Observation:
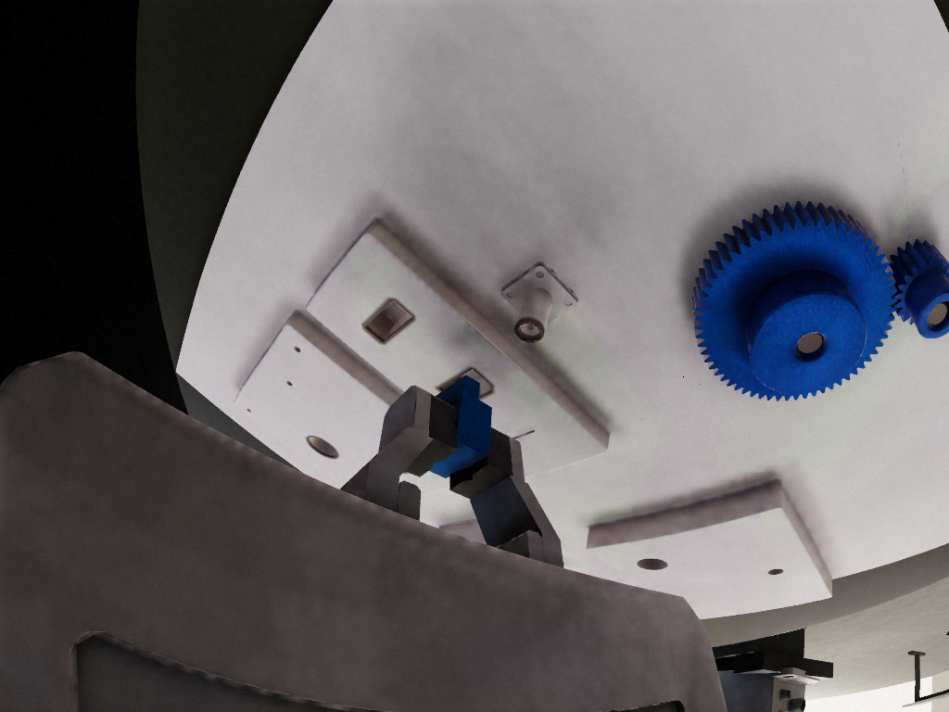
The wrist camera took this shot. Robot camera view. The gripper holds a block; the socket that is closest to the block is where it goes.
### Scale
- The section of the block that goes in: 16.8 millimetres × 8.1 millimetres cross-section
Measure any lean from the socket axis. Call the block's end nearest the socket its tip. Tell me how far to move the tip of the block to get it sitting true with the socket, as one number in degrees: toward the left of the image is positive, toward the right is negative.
-13°
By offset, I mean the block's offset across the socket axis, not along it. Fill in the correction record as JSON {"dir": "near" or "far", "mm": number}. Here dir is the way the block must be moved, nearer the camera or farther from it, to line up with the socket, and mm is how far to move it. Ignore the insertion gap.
{"dir": "far", "mm": 12}
